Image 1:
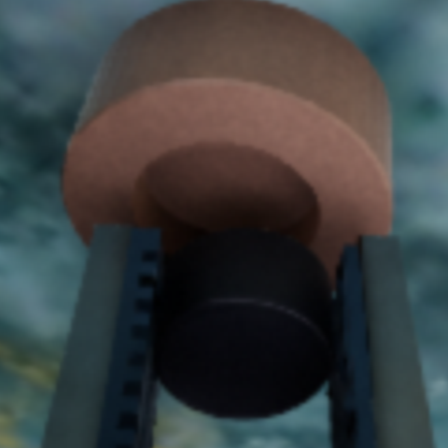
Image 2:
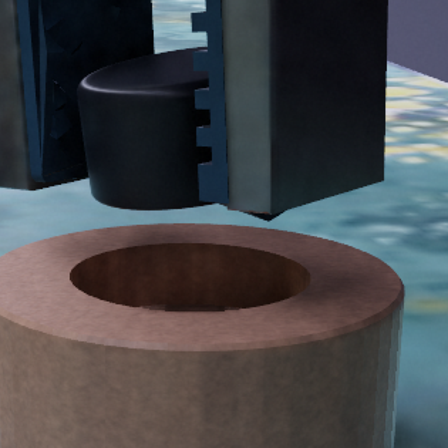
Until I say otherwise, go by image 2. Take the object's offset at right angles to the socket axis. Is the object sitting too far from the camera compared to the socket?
Yes
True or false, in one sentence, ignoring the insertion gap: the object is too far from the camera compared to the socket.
True, it is too far from the camera.
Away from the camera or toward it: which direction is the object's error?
Away from the camera.
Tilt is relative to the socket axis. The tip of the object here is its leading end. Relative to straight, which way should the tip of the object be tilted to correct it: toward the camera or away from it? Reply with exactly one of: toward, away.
toward
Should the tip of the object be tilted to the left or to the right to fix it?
The tip should be tilted to the left.
